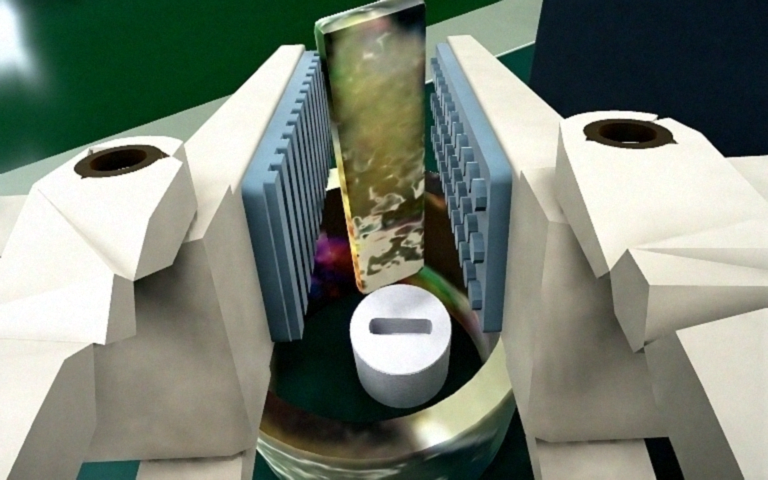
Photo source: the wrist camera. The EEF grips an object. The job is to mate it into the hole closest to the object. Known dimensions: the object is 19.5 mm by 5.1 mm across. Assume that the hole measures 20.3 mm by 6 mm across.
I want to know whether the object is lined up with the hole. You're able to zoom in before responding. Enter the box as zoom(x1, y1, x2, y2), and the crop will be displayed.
zoom(230, 60, 530, 360)
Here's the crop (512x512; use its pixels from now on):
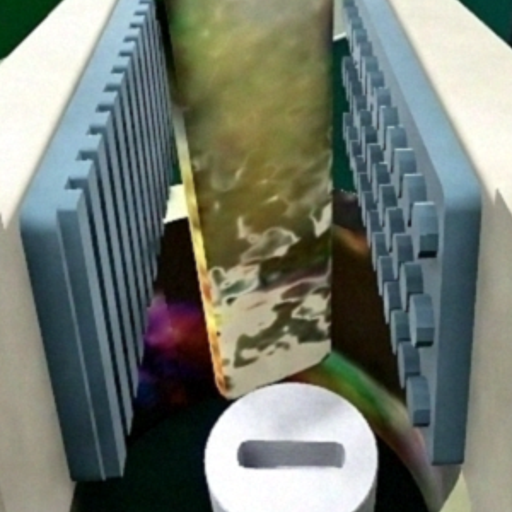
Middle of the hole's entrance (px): (291, 455)
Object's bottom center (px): (274, 372)
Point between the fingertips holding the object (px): (254, 74)
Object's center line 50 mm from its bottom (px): (257, 149)
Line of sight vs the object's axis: 33°
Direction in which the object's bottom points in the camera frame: [0.05, 0.60, 0.80]
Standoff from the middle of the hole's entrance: 29.2 mm
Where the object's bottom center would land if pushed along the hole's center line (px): (280, 457)
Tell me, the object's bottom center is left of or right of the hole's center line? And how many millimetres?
Left, 2.1 mm
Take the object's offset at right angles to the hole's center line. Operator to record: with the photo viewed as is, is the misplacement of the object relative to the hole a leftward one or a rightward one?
Leftward
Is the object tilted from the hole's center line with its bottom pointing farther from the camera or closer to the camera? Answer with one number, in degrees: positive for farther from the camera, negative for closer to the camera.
1
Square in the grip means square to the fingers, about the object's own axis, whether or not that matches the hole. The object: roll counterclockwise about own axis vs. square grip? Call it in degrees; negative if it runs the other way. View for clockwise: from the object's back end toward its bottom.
23
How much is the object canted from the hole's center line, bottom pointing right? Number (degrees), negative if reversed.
0
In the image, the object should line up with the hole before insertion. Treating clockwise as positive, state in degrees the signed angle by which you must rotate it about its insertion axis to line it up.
+27°
